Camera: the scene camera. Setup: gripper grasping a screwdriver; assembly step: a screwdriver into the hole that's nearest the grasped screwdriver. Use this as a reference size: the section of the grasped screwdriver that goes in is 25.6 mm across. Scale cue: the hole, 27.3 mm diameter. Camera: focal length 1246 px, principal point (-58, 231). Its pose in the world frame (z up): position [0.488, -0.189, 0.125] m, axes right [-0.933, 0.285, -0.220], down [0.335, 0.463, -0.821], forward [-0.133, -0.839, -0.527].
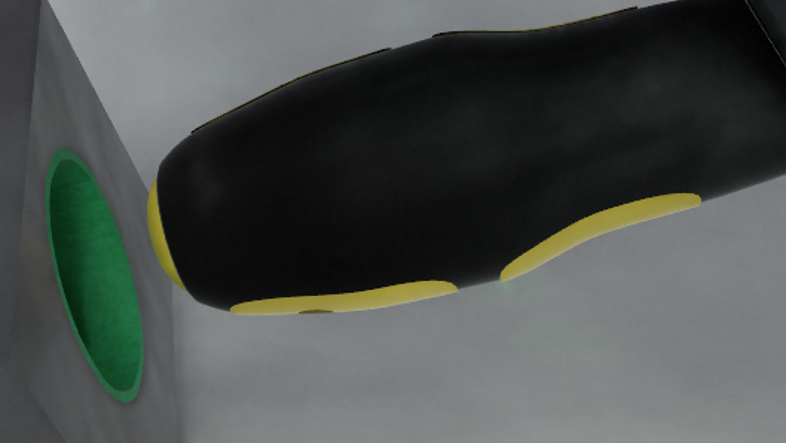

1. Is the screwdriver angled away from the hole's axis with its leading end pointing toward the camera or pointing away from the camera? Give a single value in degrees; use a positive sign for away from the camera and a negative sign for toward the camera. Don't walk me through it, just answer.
0

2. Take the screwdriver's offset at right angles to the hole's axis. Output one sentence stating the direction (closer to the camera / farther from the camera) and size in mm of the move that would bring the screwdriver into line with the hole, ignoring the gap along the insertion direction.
Move it 1.5 mm farther from the camera.

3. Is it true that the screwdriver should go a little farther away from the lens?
Yes

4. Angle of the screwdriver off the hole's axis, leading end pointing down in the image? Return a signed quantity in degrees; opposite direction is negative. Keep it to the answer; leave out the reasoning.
-1

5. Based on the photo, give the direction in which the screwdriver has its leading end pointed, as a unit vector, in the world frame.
[0.86, -0.46, -0.21]

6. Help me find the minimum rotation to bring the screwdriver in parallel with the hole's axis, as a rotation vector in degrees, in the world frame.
[0, 1, 0]

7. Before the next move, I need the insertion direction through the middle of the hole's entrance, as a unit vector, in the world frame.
[0.86, -0.46, -0.22]

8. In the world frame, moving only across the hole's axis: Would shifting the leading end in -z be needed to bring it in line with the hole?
yes
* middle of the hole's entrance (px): (97, 273)
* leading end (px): (154, 238)
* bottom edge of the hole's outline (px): (129, 390)
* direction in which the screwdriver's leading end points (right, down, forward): [-0.89, 0.25, 0.39]
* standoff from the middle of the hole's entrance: 7.9 mm
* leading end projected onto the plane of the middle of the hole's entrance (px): (88, 256)
